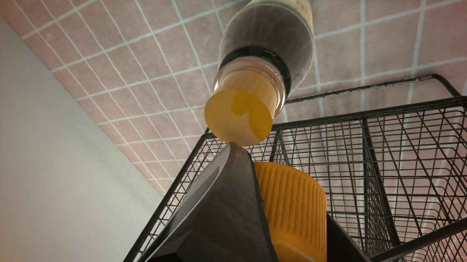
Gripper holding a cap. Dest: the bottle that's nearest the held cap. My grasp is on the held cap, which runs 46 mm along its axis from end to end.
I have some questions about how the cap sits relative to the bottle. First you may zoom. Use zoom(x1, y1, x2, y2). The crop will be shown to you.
zoom(170, 32, 400, 262)
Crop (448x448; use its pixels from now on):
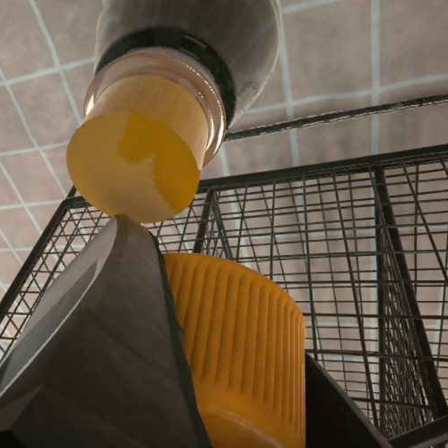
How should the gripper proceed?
Move the cap 17.7 mm left and 10.0 mm toward the camera. Then push it straight on.
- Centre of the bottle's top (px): (130, 173)
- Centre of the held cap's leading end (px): (198, 317)
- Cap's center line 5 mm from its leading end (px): (194, 345)
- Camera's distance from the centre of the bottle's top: 7.7 cm
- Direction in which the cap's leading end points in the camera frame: [0.27, -0.64, 0.72]
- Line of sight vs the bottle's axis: 39.2 degrees
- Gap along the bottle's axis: 19.3 mm
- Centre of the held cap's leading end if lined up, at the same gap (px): (99, 247)
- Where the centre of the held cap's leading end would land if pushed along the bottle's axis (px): (210, 234)
